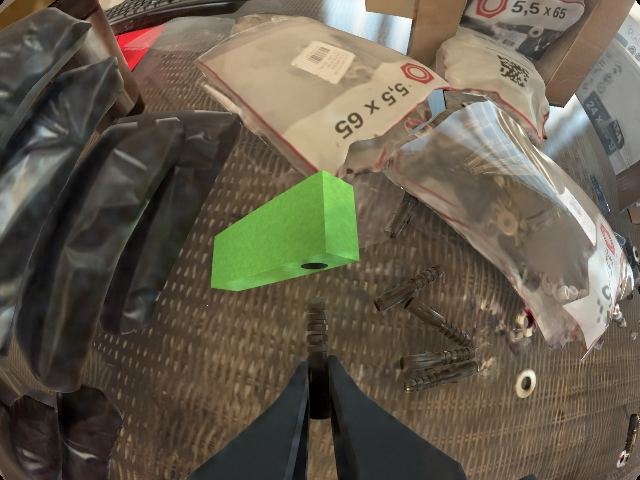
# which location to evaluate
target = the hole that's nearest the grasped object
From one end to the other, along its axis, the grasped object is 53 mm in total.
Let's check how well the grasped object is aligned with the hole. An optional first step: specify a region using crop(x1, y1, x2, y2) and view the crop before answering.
crop(250, 250, 390, 390)
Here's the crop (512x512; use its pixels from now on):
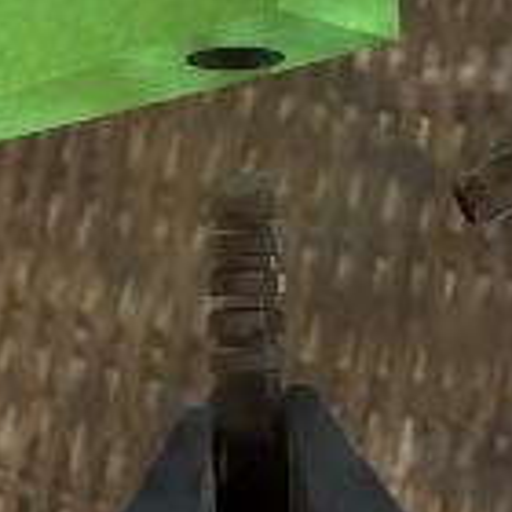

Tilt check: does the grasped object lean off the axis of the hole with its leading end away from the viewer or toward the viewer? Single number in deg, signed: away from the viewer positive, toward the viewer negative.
+3

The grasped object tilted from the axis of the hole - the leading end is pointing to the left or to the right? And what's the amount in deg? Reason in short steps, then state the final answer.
Leading end at [241, 175]
30 mm back along its center line: [249, 424]
If it were straight, that would be at [249, 422]
The difference has a component of 0.6 px to the right
At about 8.58 px/mm, that's 0.6 / 8.58 = 0.1 mm
Its tail end leans asin(0.1 / 30) = 0° that way
Answer: 0°

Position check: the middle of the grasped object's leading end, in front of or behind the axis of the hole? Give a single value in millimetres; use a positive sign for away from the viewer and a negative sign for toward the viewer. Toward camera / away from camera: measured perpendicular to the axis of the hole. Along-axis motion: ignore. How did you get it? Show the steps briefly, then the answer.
Leading end at [241, 175], hole at [235, 59]
Gap along the axis ≈ 12.4 mm
Pushed straight in, it lands at [238, 76]
Its miss has a component of 17.4 px away from the viewer
Scale that way ≈ 1.96 px/mm
Offset = 17.4 / 1.96 = 8.9 mm
Answer: +8.9

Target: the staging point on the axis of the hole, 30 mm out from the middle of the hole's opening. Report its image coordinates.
[243, 322]

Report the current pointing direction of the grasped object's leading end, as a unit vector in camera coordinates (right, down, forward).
[-0.04, -0.92, 0.39]
